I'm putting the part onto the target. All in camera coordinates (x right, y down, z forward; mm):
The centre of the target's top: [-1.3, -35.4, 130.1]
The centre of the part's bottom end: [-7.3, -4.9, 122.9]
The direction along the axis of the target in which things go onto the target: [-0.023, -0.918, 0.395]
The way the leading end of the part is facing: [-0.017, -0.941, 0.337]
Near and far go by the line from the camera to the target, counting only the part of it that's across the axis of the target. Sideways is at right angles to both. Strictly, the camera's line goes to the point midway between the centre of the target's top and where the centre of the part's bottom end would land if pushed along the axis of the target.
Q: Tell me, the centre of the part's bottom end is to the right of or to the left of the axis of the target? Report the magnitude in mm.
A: left, 6.6 mm

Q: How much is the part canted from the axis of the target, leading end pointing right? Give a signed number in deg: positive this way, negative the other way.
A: 0.3

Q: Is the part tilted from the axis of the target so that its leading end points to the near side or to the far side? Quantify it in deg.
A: near side, 3.6 deg

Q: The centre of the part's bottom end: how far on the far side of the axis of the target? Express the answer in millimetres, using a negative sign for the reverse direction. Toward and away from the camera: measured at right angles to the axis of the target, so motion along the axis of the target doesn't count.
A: 5.6
